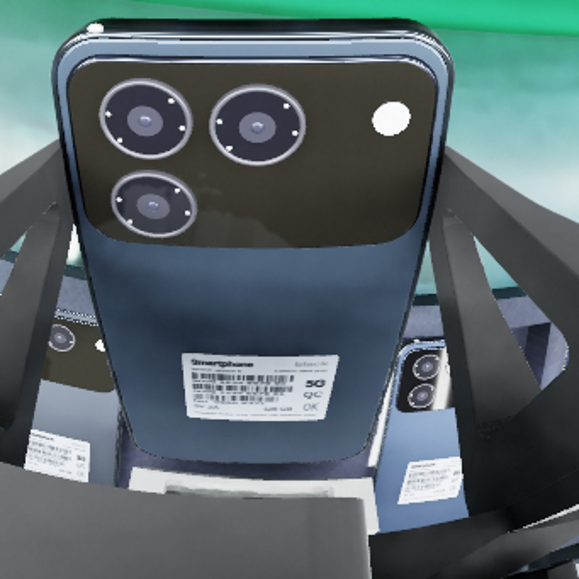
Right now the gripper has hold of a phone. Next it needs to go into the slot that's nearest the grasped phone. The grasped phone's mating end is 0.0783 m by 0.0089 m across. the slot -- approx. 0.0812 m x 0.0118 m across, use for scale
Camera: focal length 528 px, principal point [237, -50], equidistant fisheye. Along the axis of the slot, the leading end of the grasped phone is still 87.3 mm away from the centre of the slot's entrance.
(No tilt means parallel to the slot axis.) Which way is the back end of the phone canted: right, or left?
It's canted left.
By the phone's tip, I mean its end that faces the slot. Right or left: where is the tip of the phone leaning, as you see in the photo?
right
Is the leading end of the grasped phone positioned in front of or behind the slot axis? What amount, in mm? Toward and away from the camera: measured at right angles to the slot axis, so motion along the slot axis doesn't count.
In front, 16 mm
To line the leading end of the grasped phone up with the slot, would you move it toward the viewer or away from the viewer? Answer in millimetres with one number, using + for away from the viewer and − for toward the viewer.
16
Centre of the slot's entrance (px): [249, 495]
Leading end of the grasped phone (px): [252, 455]
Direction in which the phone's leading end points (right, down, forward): [0.02, 0.99, 0.17]
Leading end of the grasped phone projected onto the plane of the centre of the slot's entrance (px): [229, 519]
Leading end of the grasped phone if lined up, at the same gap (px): [277, 423]
